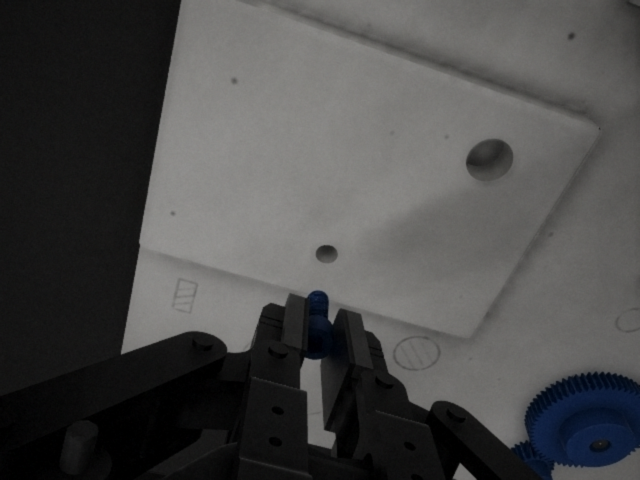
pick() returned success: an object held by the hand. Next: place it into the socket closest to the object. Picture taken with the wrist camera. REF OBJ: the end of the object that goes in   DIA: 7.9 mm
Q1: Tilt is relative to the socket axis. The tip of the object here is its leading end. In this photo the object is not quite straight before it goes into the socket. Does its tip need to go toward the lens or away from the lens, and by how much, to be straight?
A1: Toward the lens, 8°
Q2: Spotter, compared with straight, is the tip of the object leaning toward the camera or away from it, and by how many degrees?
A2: Away from the camera, 8°
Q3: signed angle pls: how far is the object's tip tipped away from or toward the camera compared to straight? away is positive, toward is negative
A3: +8°
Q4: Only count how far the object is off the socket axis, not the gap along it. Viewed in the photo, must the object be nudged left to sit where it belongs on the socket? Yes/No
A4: No
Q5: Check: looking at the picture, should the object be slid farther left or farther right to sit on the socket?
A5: Farther right
